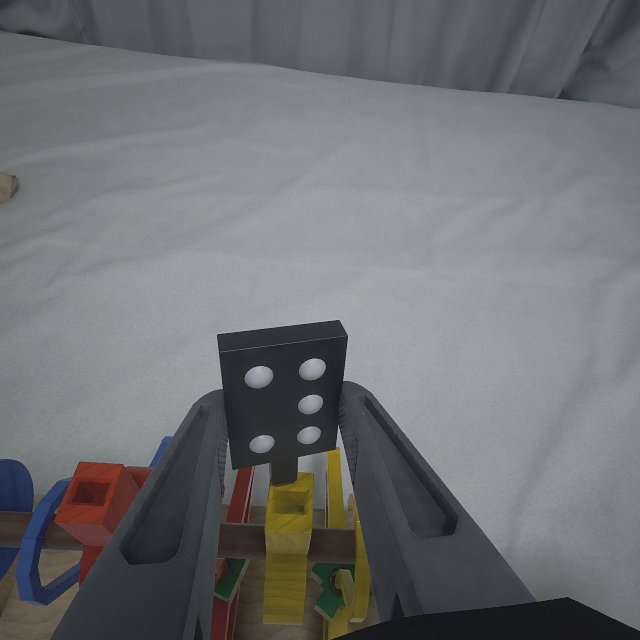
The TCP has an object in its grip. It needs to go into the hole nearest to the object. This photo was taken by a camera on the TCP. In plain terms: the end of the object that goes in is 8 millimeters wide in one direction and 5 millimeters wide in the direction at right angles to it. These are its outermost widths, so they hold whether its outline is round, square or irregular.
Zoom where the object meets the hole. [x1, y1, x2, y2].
[200, 380, 350, 530]
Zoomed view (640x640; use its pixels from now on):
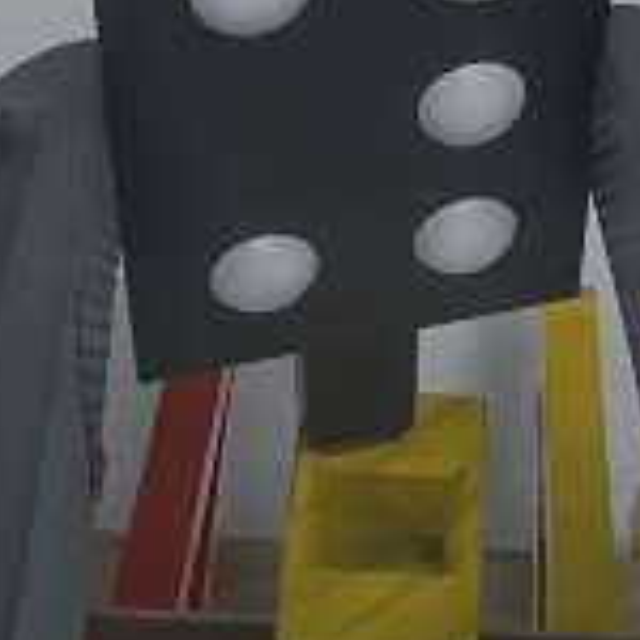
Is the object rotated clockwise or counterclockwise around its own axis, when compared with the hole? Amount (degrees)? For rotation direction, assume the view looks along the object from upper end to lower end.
16° counterclockwise
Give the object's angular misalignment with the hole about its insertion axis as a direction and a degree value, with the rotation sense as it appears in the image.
anticlockwise 16 deg
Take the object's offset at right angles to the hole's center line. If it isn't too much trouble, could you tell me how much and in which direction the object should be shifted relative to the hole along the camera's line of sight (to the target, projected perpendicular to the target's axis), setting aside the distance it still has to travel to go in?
4.8 mm toward the camera
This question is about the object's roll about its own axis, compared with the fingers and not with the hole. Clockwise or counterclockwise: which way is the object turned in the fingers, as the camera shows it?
counterclockwise
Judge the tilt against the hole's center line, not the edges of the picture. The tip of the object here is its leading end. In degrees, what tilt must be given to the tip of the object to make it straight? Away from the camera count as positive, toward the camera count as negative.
+14°
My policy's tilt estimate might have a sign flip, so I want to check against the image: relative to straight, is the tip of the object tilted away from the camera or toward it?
The tip is tilted toward the camera.
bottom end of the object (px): [355, 433]
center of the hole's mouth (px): [385, 512]
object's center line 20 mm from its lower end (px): [355, 252]
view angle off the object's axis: 34°
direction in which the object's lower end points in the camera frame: [-0.05, 0.82, 0.57]
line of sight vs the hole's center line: 18°
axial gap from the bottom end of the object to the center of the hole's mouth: 2.4 mm
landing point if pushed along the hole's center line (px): [355, 446]
